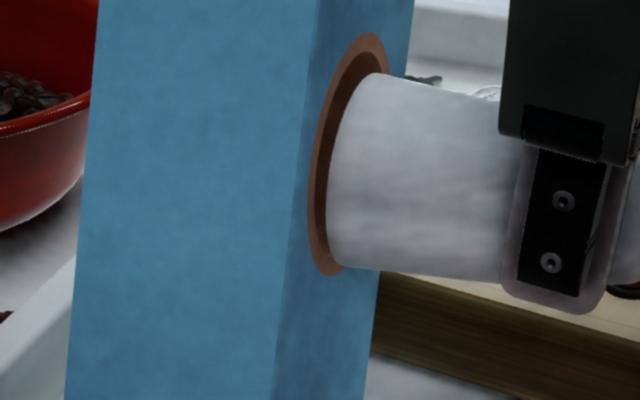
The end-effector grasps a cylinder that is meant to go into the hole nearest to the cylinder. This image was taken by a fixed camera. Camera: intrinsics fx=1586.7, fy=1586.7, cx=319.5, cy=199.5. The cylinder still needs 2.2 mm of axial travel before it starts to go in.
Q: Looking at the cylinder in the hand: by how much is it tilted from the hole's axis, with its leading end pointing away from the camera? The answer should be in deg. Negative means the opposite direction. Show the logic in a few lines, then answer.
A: If it were straight, the cylinder would be seen about 73° from end-on
It's seen about 73° from end-on
Its rear end leans 73 - 73 = 0°
=> 0

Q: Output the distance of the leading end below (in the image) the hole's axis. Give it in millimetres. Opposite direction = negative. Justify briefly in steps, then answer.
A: Leading end at (359, 169), hole at (351, 154)
Gap along the axis ≈ 2.2 mm
Pushed straight in, it lands at (350, 167)
Its miss has a component of 13.0 px down in the image
Scale that way ≈ 4.31 px/mm
Offset = 13.0 / 4.31 = 3.0 mm
=> 3.0

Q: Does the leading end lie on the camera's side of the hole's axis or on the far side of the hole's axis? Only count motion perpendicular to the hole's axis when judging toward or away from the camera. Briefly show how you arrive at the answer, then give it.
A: Leading end at (359, 169), hole at (351, 154)
Gap along the axis ≈ 2.2 mm
Pushed straight in, it lands at (350, 167)
Its miss has a component of 1.6 px away from the camera
Scale that way ≈ 1.27 px/mm
Offset = 1.6 / 1.27 = 1.3 mm
=> far side

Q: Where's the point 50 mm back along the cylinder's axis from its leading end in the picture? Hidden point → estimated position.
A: (571, 206)

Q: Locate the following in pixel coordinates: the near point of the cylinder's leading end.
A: (329, 164)

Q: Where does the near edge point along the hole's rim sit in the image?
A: (319, 148)

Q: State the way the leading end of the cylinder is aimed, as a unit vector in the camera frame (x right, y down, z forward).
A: [-0.93, -0.17, 0.32]
